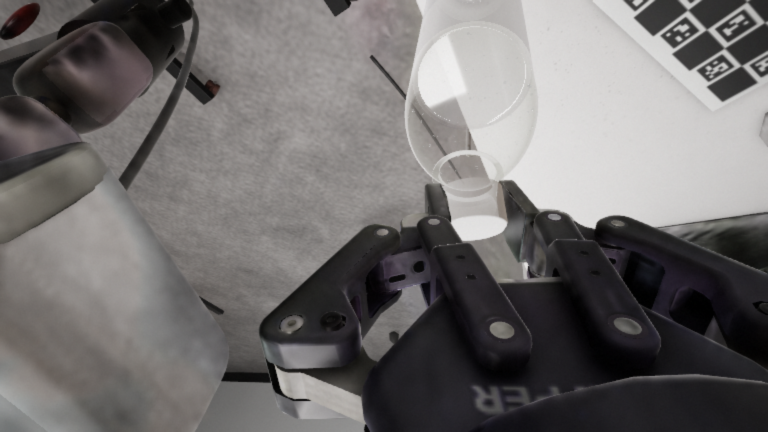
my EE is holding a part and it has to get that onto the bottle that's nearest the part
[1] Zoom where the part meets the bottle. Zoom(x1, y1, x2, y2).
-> zoom(400, 120, 560, 280)
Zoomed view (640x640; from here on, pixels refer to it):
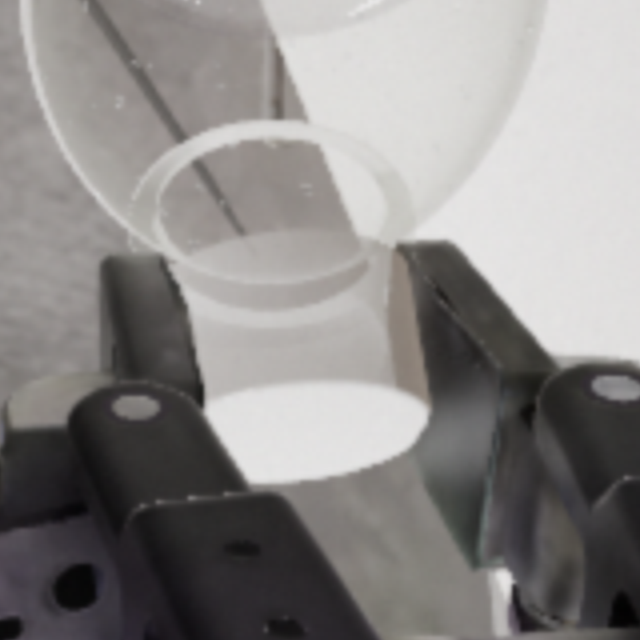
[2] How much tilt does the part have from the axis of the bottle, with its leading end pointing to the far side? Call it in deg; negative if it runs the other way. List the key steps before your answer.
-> If it were straight, the part would be seen about 47° from end-on
It's seen about 64° from end-on
Its rear end leans 64 - 47 = 17° to the far side, so its leading end points to the near side
Answer: -17
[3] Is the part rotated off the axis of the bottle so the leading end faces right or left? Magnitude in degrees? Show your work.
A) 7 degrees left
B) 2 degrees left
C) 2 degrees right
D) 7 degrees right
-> Leading end at [275, 294]
10 mm back along its center line: [285, 373]
If it were straight, that would be at [274, 360]
The difference has a component of 11.6 px right
At about 9.26 px/mm, that's 11.6 / 9.26 = 1.3 mm
Its rear end leans asin(1.3 / 10) = 7° that way, so its leading end points left
Answer: A
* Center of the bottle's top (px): [268, 238]
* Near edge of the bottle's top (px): [271, 131]
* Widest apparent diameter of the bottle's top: 288 px
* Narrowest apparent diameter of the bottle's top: 198 px
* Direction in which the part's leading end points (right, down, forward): [-0.02, -0.91, 0.40]
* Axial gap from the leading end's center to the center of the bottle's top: 8.9 mm
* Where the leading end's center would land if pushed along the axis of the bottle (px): [276, 238]
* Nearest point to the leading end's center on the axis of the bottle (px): [267, 293]
